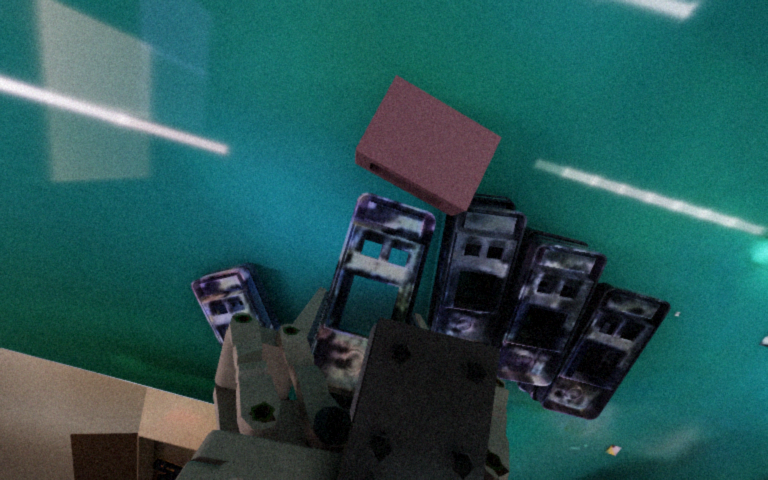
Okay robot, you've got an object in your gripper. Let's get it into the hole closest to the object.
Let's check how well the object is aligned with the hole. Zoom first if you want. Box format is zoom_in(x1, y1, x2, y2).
zoom_in(210, 70, 610, 470)
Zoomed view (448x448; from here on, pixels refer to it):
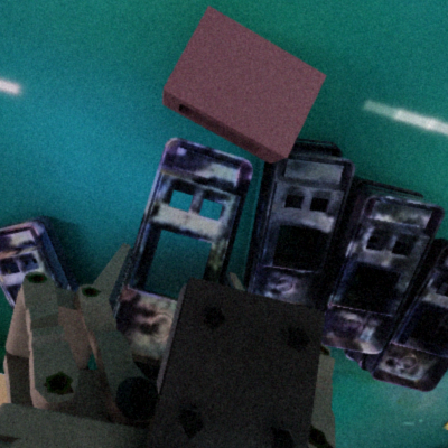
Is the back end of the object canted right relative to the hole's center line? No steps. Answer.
Yes
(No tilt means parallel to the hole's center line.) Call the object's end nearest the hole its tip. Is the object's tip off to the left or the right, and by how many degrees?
The left, 11.0°
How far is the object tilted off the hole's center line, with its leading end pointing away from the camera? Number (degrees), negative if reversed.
+1.0
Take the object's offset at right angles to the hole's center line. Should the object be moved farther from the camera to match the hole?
No
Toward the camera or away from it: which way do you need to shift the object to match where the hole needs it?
Toward
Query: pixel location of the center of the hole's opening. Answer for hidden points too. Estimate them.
(221, 130)
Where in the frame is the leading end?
(210, 150)
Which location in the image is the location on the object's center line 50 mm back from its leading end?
(188, 227)
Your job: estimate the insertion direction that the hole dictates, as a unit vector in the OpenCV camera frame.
[0.45, -0.88, 0.11]
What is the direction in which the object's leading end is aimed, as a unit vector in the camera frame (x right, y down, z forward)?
[0.27, -0.95, 0.12]
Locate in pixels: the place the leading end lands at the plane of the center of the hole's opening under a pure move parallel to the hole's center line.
(218, 134)
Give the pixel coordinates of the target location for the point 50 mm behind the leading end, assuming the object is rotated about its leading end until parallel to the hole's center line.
(173, 221)
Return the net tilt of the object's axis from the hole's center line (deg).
11.0 degrees
